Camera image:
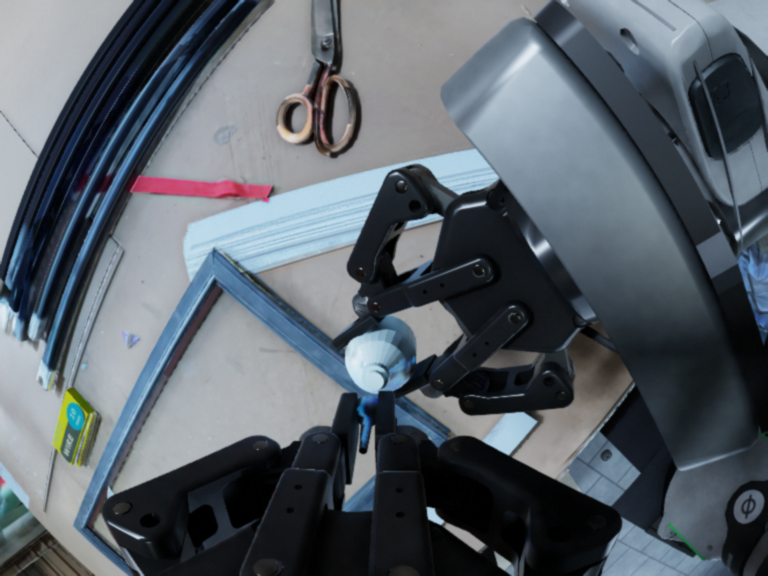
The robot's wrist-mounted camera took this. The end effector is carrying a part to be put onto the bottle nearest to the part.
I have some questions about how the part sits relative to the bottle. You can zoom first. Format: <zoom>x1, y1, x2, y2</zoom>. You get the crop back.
<zoom>320, 340, 440, 460</zoom>
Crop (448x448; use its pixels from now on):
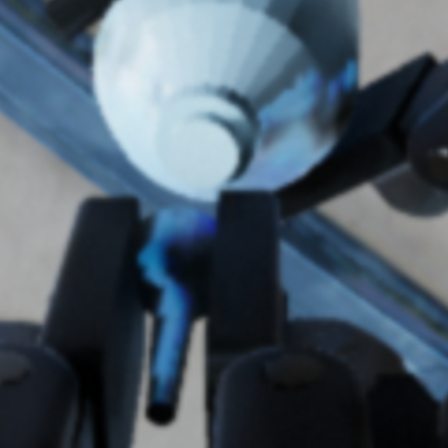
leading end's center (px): (180, 257)
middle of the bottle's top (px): (202, 154)
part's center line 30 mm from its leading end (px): (157, 402)
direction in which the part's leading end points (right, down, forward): [0.04, -0.19, 0.98]
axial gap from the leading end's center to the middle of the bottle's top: 16.5 mm
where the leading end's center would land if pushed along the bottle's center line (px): (192, 204)
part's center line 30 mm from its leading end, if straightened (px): (153, 381)

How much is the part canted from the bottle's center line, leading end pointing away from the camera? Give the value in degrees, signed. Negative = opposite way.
-4

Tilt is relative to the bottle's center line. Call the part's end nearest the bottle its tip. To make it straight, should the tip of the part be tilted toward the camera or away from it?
The tip should be tilted 4° away from the camera.

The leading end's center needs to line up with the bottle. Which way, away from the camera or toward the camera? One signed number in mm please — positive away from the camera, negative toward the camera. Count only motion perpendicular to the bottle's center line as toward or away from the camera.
-6.9

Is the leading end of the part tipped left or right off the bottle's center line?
left
